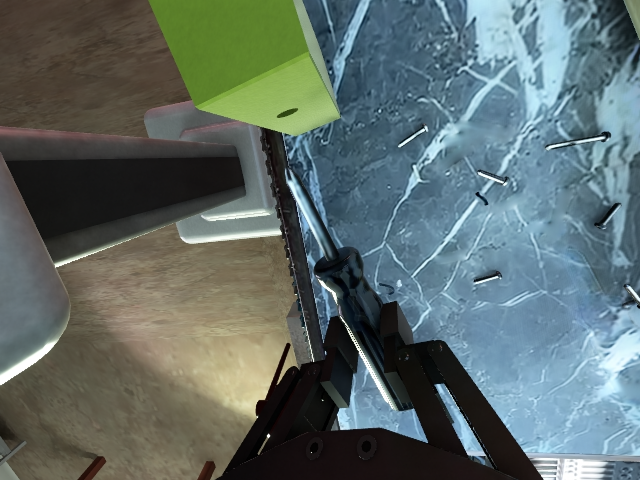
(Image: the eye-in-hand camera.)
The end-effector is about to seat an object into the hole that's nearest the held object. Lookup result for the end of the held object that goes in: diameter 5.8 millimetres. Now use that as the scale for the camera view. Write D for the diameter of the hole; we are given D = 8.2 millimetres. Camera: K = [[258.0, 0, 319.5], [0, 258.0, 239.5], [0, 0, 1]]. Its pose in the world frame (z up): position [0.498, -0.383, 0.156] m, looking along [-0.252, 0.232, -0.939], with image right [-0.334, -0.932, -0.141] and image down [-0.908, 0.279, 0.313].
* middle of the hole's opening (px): (287, 113)
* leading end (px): (286, 166)
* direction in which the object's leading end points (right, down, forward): [-0.45, -0.86, -0.24]
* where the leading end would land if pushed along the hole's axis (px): (269, 121)

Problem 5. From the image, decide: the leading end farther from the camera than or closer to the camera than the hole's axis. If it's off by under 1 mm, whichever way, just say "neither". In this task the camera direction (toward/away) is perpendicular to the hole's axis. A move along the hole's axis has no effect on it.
farther

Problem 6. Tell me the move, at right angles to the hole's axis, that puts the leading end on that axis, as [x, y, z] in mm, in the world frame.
[0.0, -7.4, 0.5]

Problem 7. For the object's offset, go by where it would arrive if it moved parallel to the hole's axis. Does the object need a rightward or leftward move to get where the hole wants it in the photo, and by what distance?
Rightward, 7.1 mm

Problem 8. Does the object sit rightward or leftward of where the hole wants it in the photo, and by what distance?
Leftward, 7.1 mm

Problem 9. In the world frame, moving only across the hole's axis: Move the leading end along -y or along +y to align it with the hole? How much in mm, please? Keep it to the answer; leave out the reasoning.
-y, 7.4 mm

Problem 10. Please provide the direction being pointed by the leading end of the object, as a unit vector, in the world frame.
[0.99, 0.13, 0.02]
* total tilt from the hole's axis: 7°
